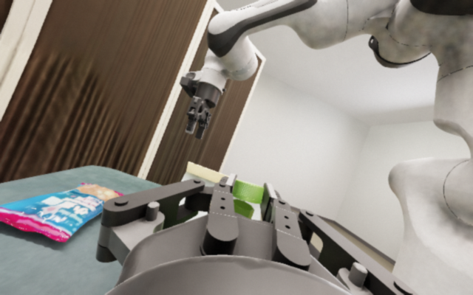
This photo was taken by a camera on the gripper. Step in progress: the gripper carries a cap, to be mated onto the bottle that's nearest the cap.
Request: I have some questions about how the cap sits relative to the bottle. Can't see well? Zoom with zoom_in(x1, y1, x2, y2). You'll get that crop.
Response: zoom_in(180, 140, 280, 240)
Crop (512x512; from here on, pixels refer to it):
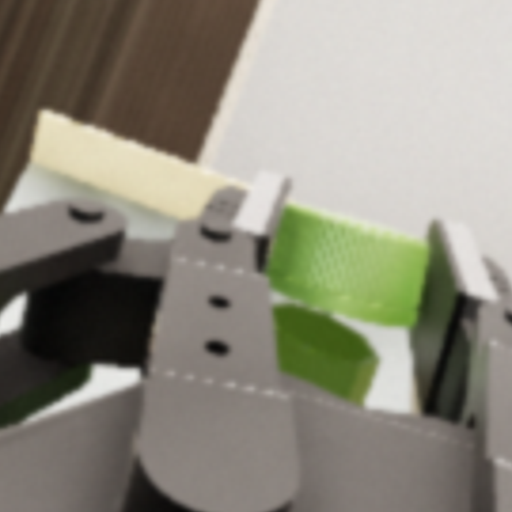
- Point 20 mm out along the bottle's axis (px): [358, 237]

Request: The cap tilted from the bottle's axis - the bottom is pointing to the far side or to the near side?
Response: Near side

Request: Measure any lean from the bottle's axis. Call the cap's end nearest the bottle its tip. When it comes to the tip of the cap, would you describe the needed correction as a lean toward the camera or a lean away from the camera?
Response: Away

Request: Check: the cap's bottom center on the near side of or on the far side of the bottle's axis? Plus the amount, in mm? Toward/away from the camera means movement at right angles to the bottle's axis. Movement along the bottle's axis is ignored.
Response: Can't tell exactly from this view: somewhere between 7 mm to the near side and 3 mm to the far side. I'd look again from closer, or from another side.
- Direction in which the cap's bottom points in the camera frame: [-0.26, 0.95, -0.17]
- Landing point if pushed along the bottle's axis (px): [324, 336]
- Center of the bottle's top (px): [321, 332]
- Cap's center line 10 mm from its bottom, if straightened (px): [356, 254]

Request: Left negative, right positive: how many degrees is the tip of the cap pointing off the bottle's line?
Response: 8°

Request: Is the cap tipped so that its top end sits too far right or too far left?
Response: left
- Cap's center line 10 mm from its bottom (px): [350, 250]
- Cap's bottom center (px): [337, 302]
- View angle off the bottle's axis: 72°
